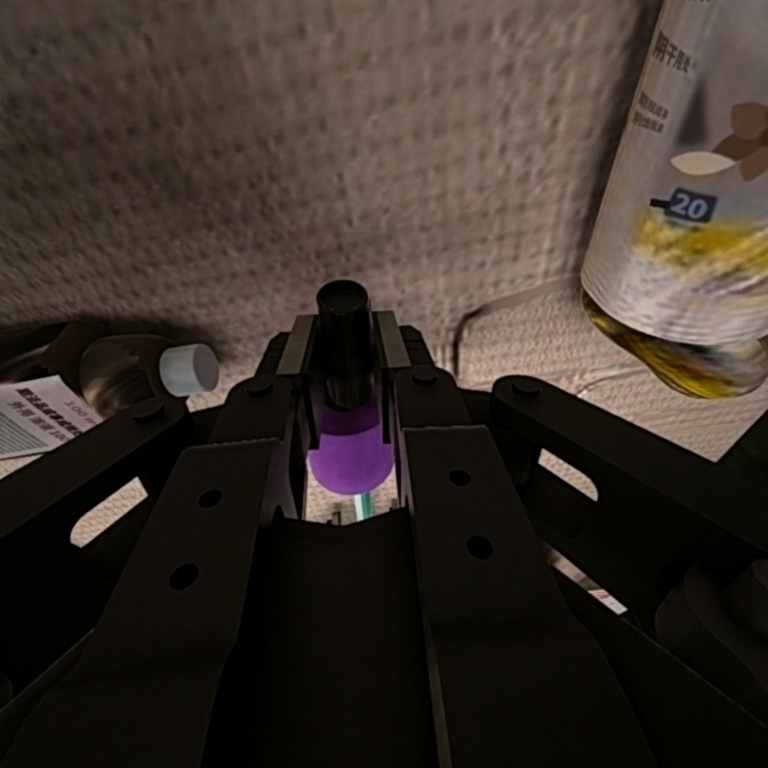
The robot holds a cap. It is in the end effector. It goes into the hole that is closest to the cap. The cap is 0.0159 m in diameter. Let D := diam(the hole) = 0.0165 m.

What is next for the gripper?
Tilt the cap's tail end 9° farther from the camera, pivoting on its leading end. Shift the cap 2.5 mm left. Then slide it straight in.
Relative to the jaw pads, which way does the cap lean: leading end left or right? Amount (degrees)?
0°
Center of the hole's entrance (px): (345, 394)
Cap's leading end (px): (351, 390)
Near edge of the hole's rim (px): (346, 411)
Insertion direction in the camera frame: [0.00, 0.70, 0.72]
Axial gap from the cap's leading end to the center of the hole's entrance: 1.5 mm
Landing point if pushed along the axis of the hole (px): (352, 393)
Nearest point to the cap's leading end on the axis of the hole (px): (344, 391)
